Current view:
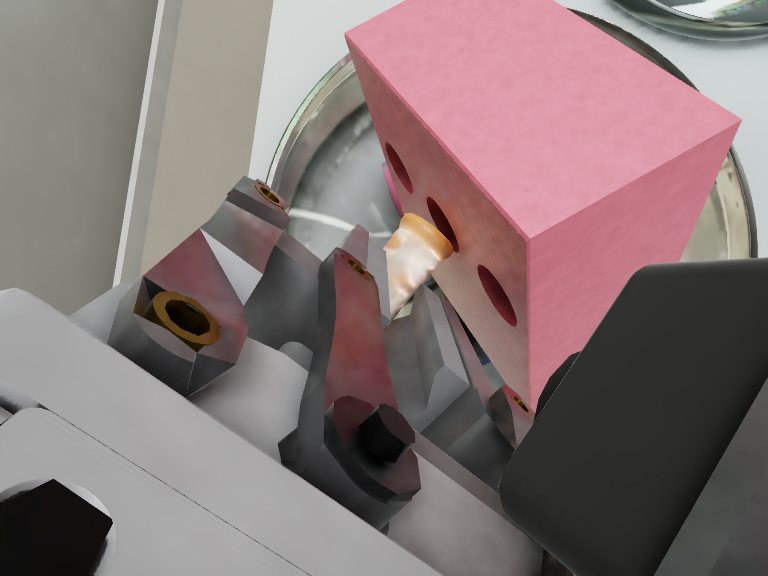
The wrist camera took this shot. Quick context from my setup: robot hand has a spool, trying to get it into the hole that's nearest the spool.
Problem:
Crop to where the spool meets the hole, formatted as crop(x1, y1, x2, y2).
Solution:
crop(340, 170, 470, 300)
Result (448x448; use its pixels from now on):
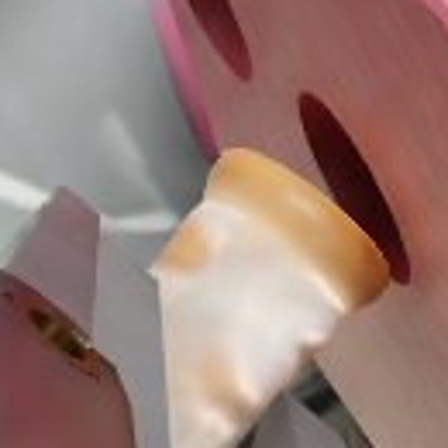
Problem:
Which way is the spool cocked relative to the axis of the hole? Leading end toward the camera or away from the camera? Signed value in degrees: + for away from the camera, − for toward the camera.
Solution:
4
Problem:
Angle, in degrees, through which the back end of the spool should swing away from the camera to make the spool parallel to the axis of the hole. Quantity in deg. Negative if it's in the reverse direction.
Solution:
4
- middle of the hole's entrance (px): (353, 189)
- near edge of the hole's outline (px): (374, 177)
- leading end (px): (310, 214)
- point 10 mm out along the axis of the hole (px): (259, 241)
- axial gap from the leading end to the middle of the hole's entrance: 4.6 mm
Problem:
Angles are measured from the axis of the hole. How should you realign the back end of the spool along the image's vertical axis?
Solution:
Tilt it up
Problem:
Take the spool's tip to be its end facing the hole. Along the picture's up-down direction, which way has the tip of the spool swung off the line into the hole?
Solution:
Upward
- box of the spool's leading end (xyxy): [228, 143, 394, 282]
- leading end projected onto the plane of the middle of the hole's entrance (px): (353, 190)
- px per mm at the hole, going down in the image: 10.8
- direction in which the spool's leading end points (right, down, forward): [0.63, -0.77, 0.08]
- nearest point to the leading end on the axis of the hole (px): (310, 213)
